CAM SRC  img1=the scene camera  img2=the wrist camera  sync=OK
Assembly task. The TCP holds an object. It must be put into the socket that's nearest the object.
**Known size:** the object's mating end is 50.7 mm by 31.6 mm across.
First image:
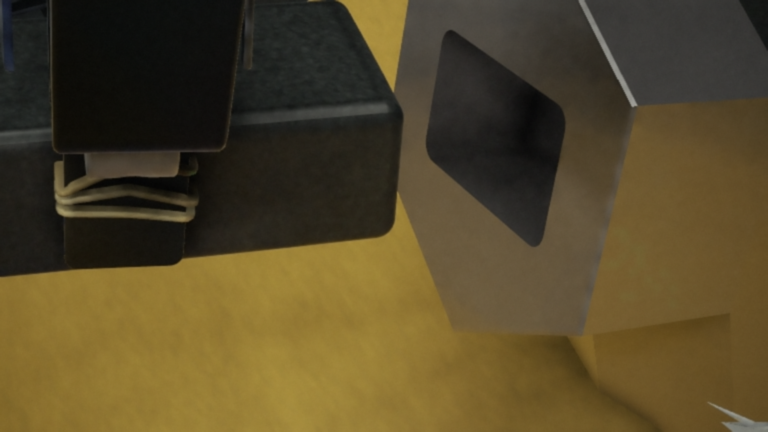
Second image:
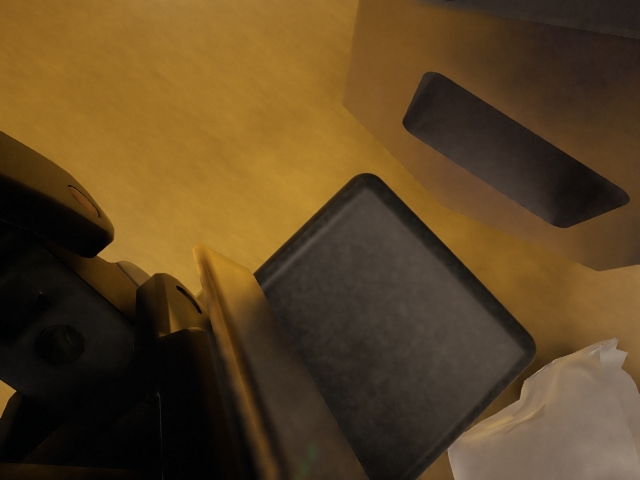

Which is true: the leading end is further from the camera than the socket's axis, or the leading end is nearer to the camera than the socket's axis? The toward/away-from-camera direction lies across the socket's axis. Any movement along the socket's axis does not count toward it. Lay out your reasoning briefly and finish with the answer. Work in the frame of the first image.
The first image: leading end at (372, 113), socket at (490, 134)
The second image: leading end at (439, 255), socket at (501, 157)
Let g be the gap along the axis, d the offset away from the first image's camera, and s the offset downward in the first image
s ≈ -6.2 mm
In the first image it looks 24.4 mm out along the axis: 0.84 g + 0.54 d + 0.01 s = 24.4
In the second image it looks 0.0 mm across the axis (right is positive): -0.96 d + 0.29 s = 0.0
Solving: g = 30.3 mm, d = -1.9 mm
So: nearer

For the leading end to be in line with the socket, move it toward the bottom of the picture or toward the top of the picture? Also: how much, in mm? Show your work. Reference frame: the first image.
Leading end at (372, 113), socket at (490, 134)
Gap along the axis ≈ 30.3 mm
Pushed straight in, it lands at (493, 106)
Its miss has a component of 28.3 px toward the top of the picture
Scale that way ≈ 4.54 px/mm
Offset = 28.3 / 4.54 = 6.2 mm
So: down, 6.2 mm

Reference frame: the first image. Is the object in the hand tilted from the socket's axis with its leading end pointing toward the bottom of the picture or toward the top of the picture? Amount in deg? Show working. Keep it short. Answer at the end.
Leading end at (372, 113)
50 mm back along its center line: (132, 132)
If it were straight, that would be at (145, 127)
The difference has a component of 3.9 px toward the bottom of the picture
At about 5.08 px/mm, that's 3.9 / 5.08 = 0.8 mm
Its tail end leans asin(0.8 / 50) = 1° that way, so its leading end points toward the top of the picture
So: up, 1°

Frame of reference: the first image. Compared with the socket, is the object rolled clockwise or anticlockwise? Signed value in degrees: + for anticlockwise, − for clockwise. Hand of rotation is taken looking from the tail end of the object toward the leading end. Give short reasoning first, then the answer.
Across its leading end, its midline runs from (367, 172) to (377, 51)
Matched to the socket, that would run from (369, 176) to (374, 47)
So it's rolled about 7° clockwise
So: -7

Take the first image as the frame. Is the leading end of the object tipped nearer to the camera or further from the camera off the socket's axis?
nearer

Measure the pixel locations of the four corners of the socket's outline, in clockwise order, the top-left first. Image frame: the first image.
(445, 24), (570, 112), (539, 253), (422, 153)

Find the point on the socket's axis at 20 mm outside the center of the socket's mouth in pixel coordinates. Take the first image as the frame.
(412, 140)

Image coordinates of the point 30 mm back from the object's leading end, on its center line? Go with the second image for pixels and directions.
(341, 352)

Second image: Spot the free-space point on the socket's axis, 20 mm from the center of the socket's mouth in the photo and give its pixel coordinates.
(458, 225)

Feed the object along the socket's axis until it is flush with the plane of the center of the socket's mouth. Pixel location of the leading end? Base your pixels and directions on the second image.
(509, 146)
